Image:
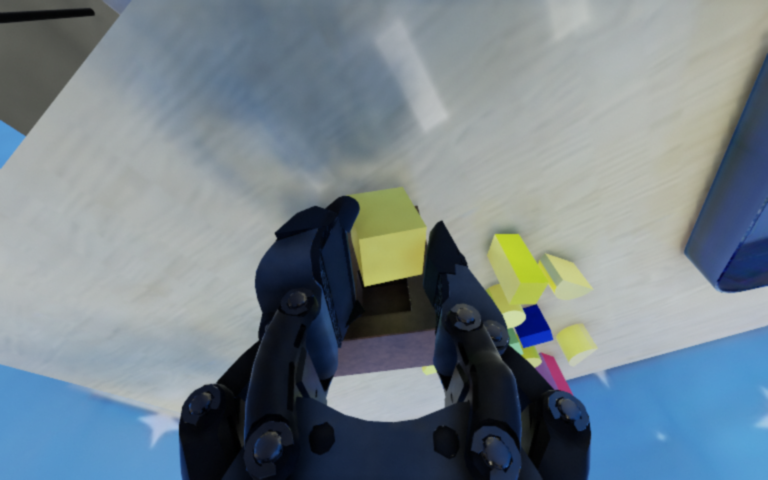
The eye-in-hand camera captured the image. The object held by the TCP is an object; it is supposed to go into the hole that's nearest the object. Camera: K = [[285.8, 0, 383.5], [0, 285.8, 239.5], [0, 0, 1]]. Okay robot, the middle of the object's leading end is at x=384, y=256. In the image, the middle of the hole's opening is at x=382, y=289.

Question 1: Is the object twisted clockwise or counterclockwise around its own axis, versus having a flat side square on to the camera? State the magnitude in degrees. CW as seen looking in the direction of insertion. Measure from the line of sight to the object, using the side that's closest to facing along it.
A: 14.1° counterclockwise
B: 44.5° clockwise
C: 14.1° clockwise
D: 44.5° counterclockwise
A
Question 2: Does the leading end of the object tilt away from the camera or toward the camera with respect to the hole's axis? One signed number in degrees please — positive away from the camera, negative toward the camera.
1.8
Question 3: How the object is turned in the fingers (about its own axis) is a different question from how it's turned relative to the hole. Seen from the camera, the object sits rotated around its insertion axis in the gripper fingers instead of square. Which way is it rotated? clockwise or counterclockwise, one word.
counterclockwise
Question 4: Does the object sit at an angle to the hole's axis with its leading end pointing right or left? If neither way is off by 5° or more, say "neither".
Left
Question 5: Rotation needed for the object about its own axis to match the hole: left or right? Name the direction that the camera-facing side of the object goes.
Left
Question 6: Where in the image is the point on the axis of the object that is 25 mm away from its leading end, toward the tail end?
x=383, y=216
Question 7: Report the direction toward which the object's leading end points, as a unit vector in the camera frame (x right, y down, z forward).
[0.02, 0.74, 0.67]
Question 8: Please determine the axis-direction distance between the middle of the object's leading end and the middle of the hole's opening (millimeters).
24.2 mm
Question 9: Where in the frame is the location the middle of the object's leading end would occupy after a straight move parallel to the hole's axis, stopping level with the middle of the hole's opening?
x=390, y=287
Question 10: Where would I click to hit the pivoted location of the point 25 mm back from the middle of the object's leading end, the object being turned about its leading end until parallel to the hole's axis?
x=377, y=216
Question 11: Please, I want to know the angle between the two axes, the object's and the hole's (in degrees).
6.8°
